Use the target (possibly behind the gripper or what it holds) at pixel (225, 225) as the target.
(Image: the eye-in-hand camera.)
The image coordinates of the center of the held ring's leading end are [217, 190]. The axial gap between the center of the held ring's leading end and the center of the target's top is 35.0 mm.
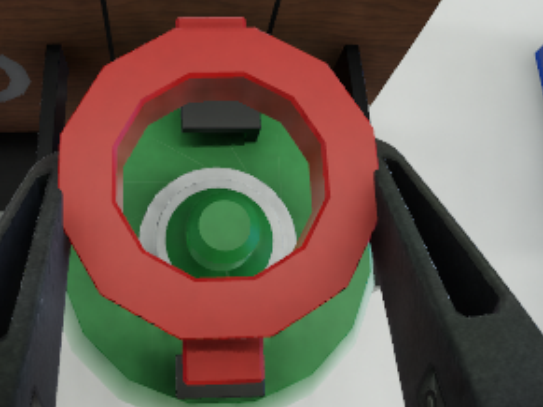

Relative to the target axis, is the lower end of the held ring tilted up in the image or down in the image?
up

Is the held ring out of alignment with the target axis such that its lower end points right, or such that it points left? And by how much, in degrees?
1° right

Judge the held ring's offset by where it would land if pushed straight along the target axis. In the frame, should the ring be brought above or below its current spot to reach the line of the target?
Above

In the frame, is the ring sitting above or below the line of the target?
Below

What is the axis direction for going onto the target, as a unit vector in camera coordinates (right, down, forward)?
[0.00, 0.32, 0.95]

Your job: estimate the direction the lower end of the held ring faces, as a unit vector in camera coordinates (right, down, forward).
[0.02, 0.27, 0.96]

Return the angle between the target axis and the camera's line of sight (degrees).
15

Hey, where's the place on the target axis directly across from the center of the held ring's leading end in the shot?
[240, 183]

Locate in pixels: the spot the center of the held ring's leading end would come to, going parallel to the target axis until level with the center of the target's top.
[207, 230]
